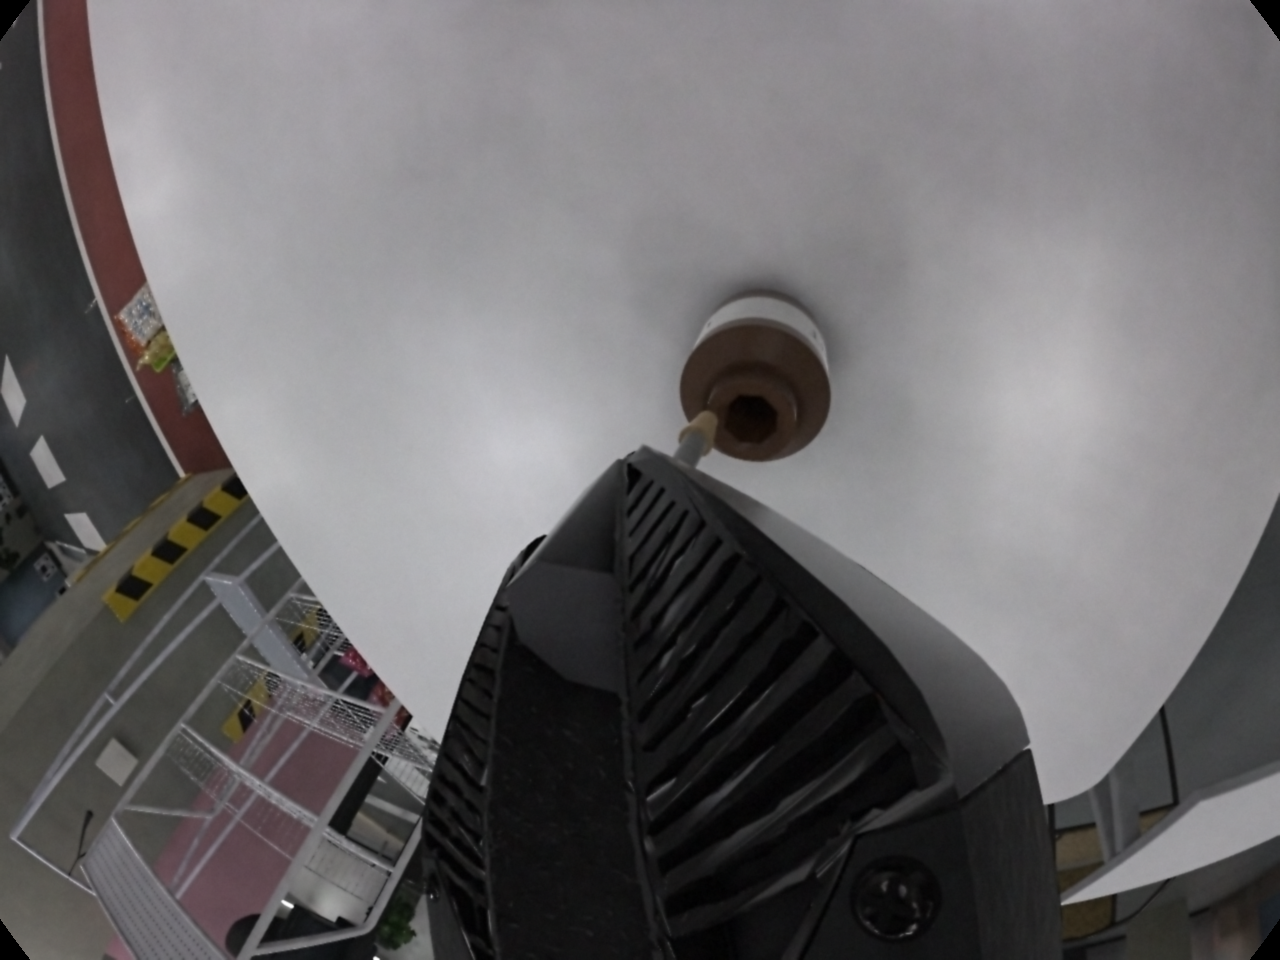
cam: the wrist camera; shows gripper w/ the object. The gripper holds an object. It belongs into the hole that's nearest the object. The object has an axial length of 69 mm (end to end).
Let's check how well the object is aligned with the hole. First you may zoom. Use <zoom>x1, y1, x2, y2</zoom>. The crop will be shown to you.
<zoom>610, 280, 850, 520</zoom>
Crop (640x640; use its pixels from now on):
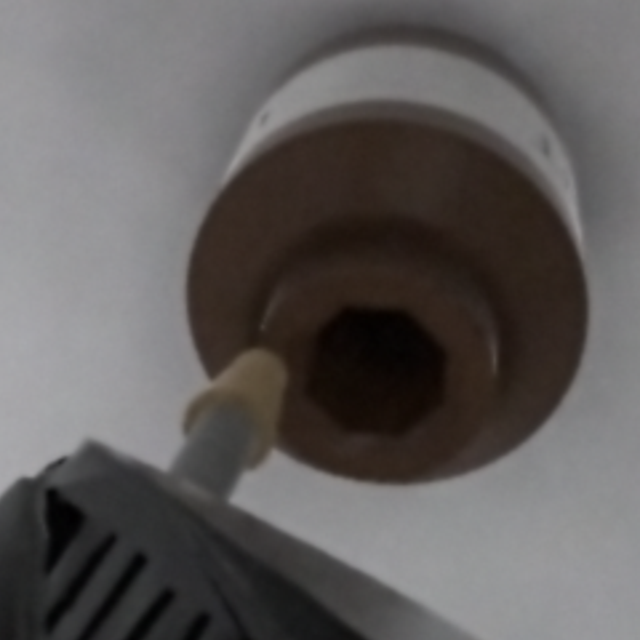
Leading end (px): (264, 366)
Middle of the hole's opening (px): (373, 380)
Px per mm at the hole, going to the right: 11.1
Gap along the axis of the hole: 6 mm
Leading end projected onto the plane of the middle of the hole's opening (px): (274, 336)
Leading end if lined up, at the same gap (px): (367, 412)
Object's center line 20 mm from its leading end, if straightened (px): (222, 493)

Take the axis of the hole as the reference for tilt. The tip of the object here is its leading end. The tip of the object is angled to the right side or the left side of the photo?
It is angled to the right side.

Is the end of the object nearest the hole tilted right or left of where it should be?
right

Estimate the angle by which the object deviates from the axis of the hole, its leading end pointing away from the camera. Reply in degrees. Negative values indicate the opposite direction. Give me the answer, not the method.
4.3

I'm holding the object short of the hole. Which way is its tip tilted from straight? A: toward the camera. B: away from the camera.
B

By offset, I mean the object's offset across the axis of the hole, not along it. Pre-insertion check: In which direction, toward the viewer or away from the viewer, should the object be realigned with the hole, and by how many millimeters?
Away from the viewer, 2 mm
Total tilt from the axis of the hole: 6.2°
